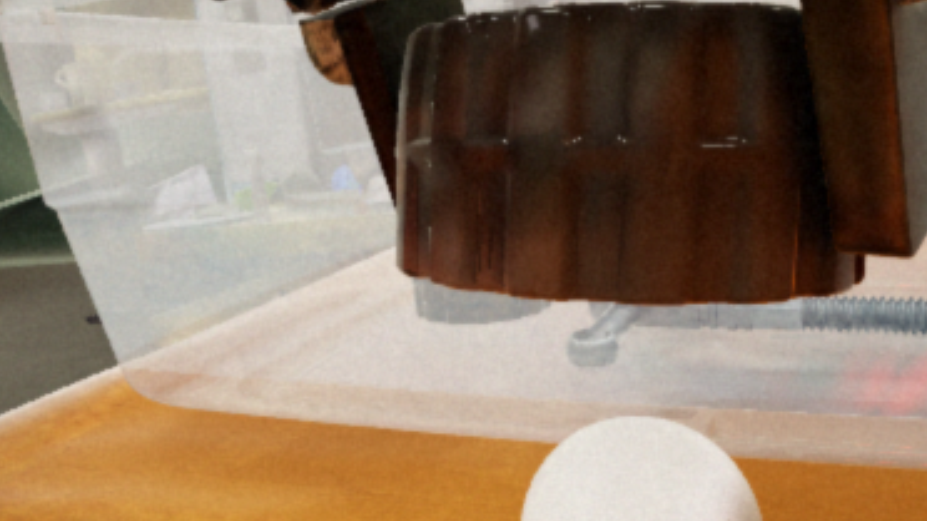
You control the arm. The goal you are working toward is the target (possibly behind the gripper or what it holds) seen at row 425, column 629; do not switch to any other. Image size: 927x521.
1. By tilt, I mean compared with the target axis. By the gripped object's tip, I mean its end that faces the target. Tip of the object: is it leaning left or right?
Left.
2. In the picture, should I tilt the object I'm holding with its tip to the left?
No
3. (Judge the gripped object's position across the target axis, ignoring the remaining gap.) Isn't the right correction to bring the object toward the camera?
No
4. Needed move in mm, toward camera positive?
-7.2 mm
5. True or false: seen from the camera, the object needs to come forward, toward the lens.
False
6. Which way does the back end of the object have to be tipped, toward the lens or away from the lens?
Toward the lens
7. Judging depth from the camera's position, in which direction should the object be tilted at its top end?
Toward the camera's position
